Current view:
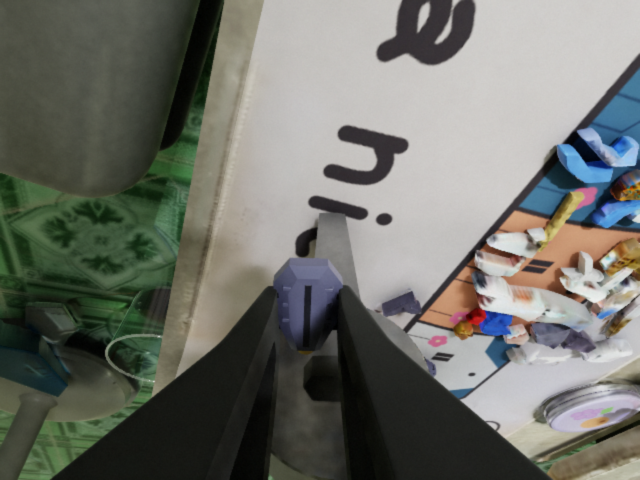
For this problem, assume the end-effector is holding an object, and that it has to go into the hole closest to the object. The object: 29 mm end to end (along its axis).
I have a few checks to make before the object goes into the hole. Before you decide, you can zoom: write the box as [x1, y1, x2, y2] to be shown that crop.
[150, 200, 420, 470]
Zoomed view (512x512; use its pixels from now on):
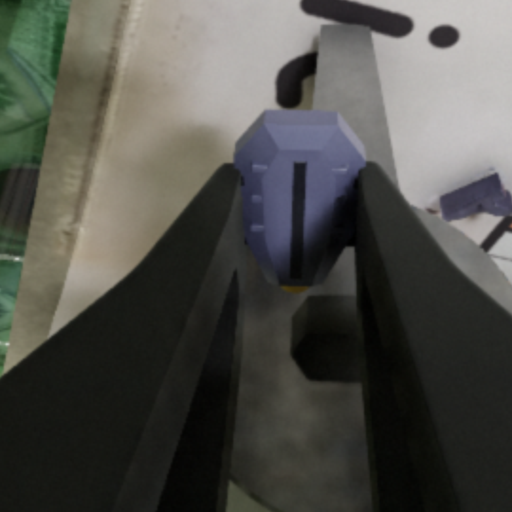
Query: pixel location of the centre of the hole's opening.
(358,337)
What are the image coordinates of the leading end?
(295,282)
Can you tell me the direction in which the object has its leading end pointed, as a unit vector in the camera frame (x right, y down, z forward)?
[-0.04, 0.89, 0.45]
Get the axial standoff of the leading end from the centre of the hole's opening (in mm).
17.1 mm
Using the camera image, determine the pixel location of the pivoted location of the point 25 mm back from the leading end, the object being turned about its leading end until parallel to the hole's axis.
(299,180)
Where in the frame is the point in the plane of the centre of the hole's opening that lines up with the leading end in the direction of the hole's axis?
(293,336)
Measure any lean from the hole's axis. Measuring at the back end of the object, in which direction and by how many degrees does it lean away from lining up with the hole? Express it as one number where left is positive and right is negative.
+2°
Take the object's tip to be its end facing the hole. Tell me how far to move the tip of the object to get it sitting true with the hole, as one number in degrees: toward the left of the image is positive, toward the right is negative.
2°
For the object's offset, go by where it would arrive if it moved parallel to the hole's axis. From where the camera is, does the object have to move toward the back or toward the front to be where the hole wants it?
back
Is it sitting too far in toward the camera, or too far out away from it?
Too far in toward the camera
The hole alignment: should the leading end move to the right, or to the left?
Right
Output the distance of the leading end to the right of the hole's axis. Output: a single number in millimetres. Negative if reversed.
-10.8
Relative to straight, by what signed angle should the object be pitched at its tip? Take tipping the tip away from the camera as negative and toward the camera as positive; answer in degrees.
-18°
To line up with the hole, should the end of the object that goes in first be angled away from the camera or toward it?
away
